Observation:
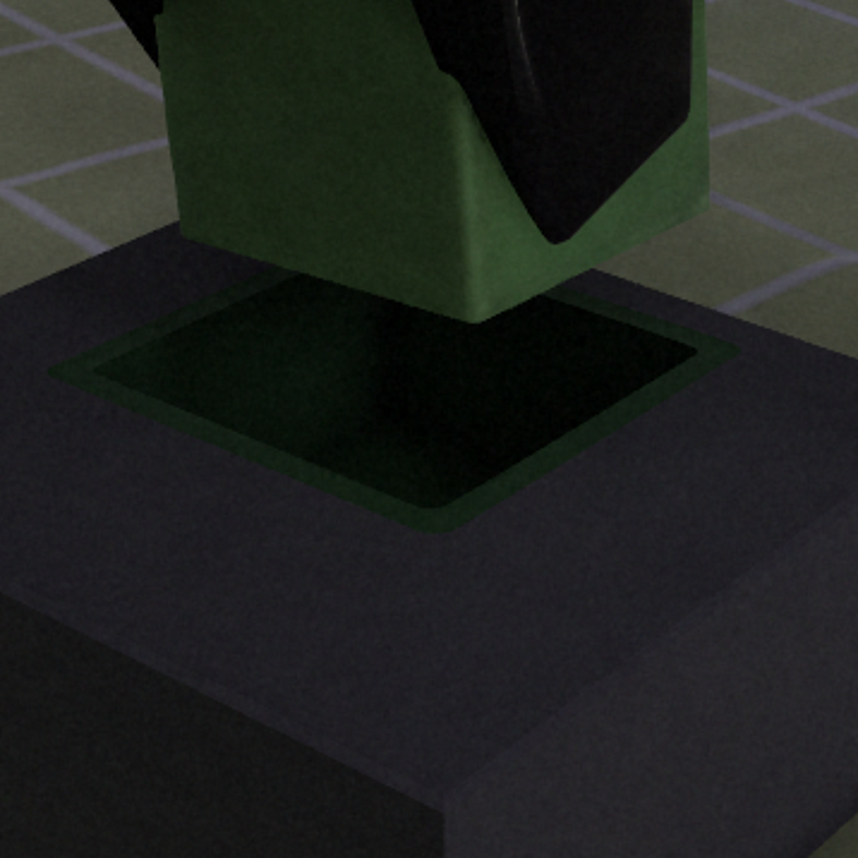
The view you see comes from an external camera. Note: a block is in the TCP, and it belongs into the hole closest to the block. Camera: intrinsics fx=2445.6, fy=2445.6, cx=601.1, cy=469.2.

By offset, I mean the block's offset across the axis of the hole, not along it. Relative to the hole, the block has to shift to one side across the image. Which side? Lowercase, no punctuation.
left

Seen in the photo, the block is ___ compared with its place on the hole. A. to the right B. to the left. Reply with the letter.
A

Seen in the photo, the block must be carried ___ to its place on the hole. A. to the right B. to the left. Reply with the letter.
B

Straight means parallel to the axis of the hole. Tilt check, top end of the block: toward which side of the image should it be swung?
Right

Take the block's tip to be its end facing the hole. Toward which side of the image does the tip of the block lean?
Right

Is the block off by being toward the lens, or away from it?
Away from the lens, 4.7 mm.

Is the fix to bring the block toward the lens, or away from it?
Toward the lens, 4.7 mm.

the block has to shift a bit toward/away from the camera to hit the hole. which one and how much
toward, 4.7 mm

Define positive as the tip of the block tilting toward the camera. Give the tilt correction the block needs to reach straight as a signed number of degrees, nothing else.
-3
